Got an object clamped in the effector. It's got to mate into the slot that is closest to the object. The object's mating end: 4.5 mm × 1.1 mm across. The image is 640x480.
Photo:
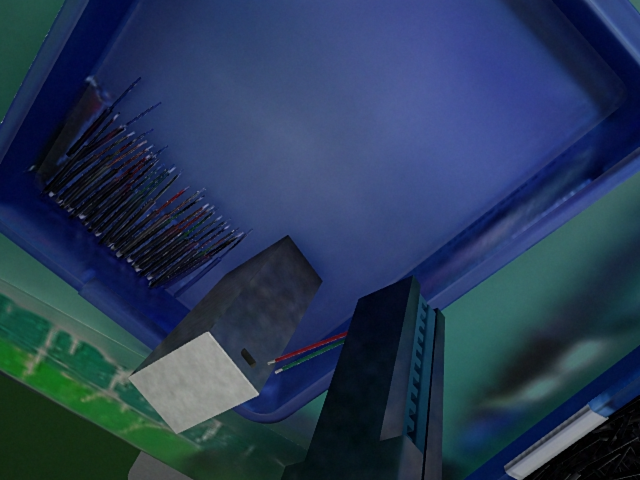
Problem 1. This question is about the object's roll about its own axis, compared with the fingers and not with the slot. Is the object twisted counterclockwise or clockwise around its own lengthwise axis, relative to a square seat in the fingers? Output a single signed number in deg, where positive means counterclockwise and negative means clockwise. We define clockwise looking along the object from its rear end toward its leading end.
-5.4
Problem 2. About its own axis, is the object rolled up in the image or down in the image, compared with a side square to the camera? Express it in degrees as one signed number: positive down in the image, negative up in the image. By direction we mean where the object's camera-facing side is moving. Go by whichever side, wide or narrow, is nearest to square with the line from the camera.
28.3
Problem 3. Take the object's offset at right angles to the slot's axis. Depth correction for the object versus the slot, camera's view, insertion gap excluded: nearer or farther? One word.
farther
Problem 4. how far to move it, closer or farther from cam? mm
farther, 2 mm
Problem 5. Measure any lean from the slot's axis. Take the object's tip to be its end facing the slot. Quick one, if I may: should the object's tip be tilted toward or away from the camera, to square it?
Toward
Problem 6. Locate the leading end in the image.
[271, 367]
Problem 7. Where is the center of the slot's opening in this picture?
[248, 358]
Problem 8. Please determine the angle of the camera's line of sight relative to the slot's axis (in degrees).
51.5°
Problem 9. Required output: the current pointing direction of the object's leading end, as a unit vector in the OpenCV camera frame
[-0.75, 0.42, 0.50]
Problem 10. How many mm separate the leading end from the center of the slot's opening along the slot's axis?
8 mm
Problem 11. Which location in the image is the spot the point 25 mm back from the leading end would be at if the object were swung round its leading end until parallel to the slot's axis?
[337, 335]
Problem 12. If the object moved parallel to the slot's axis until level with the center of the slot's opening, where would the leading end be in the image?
[252, 377]
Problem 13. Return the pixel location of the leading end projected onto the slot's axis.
[267, 348]
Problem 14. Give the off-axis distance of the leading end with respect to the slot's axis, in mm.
6 mm
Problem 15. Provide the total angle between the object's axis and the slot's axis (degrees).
4.9°
